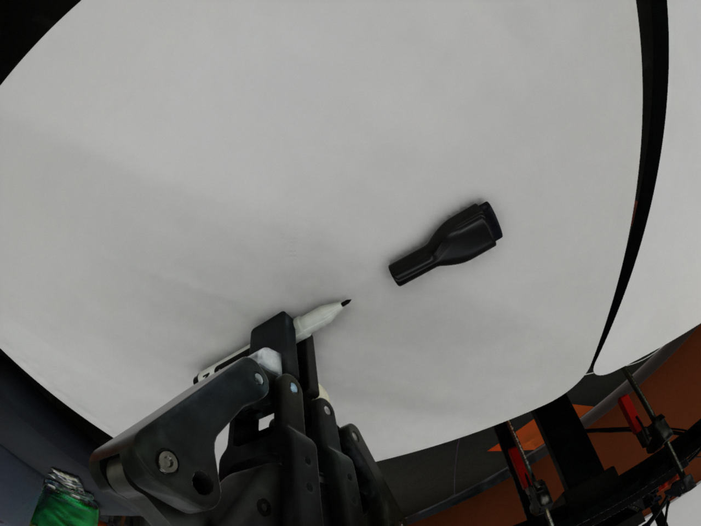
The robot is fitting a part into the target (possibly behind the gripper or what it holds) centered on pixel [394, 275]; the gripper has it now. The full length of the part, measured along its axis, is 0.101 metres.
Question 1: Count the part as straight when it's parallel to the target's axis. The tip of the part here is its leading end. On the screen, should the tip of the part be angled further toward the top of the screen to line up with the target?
No
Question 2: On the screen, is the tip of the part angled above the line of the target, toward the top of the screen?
Yes
